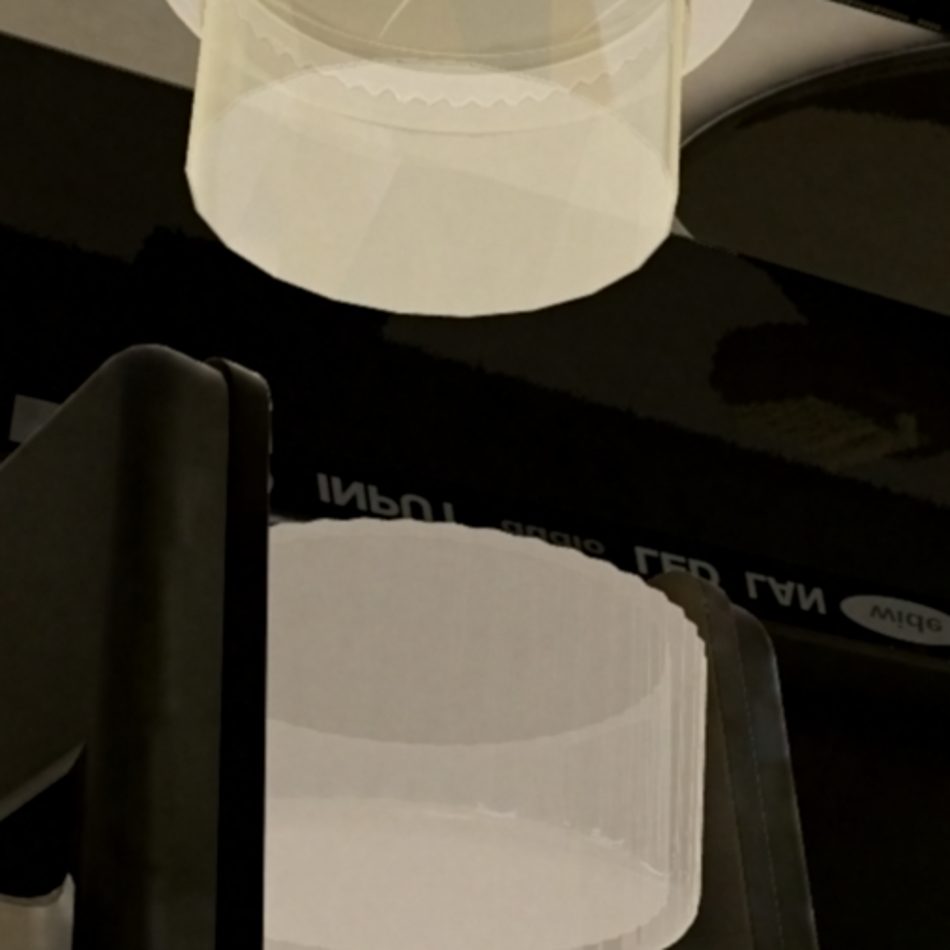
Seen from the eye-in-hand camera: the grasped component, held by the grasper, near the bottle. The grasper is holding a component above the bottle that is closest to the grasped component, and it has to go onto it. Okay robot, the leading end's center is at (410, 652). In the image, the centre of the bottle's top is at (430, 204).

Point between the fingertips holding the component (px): (358, 558)

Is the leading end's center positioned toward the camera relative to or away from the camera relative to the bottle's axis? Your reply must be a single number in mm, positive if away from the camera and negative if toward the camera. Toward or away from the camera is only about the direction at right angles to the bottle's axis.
7.5

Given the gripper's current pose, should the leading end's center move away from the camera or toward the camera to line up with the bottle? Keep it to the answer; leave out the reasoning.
Toward
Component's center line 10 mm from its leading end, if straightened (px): (395, 850)
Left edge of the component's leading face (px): (117, 631)
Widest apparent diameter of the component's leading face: 590 px
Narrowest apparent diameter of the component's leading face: 237 px

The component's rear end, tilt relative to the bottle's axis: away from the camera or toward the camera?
Toward

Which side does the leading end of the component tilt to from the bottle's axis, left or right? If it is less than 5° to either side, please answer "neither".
neither

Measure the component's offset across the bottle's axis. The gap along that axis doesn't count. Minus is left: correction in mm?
-0.6 mm

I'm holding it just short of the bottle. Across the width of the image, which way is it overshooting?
To the right.
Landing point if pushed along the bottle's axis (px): (437, 278)
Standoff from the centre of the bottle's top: 20.8 mm
